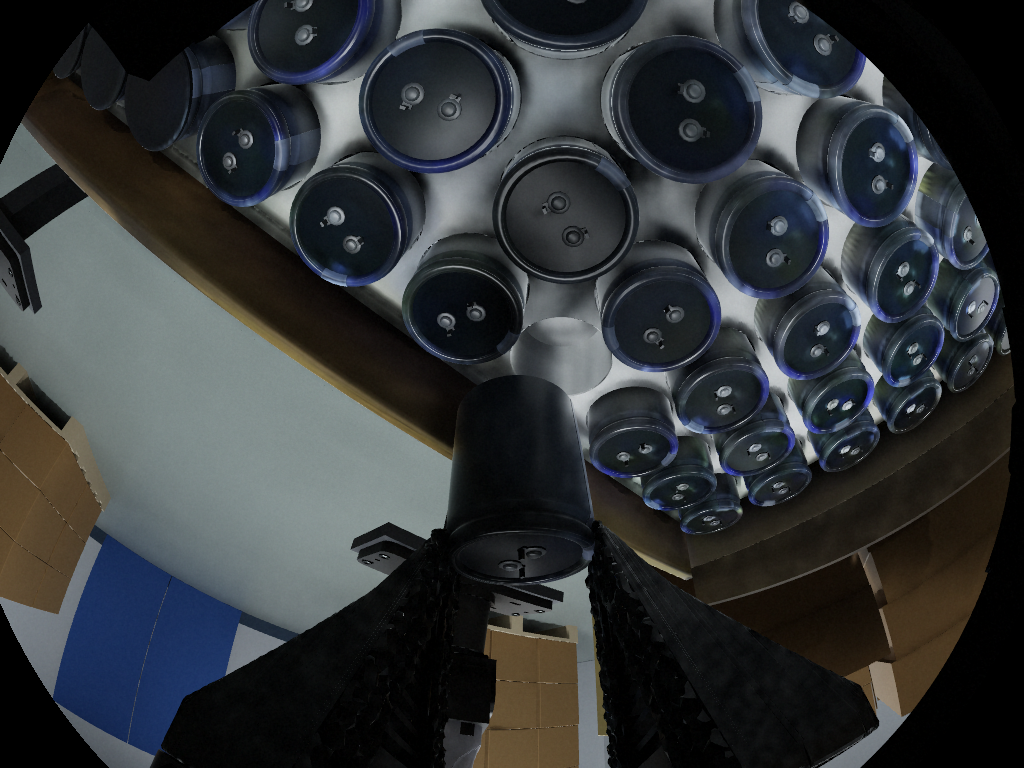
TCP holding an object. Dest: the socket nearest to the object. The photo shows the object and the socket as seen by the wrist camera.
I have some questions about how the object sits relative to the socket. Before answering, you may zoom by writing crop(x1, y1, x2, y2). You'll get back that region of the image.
crop(250, 210, 700, 660)
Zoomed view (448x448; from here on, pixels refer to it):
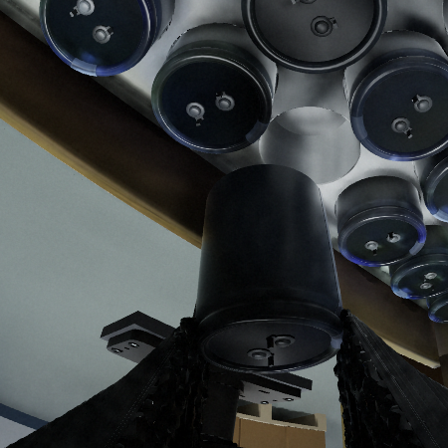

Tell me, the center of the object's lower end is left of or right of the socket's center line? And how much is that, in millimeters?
14.5 mm left

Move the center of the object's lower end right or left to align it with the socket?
right

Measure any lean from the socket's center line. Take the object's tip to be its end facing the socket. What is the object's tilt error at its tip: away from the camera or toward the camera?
The tip is off by 2° away from the camera.

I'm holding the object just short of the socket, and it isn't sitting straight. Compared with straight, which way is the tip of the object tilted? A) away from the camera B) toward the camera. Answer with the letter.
A

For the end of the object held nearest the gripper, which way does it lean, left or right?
right

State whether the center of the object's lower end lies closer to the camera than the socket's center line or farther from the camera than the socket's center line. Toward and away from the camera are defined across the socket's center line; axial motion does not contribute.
closer

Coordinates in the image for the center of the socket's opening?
(310, 149)

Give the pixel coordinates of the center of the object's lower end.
(264, 206)

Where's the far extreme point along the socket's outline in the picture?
(305, 185)

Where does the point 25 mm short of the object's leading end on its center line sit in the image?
(267, 269)

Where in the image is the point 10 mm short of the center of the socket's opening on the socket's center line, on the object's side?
(309, 167)

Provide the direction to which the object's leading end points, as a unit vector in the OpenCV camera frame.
[-0.02, -0.66, 0.75]

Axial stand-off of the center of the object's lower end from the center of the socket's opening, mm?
31.9 mm

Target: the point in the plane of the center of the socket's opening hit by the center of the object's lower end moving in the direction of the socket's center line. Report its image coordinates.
(272, 144)
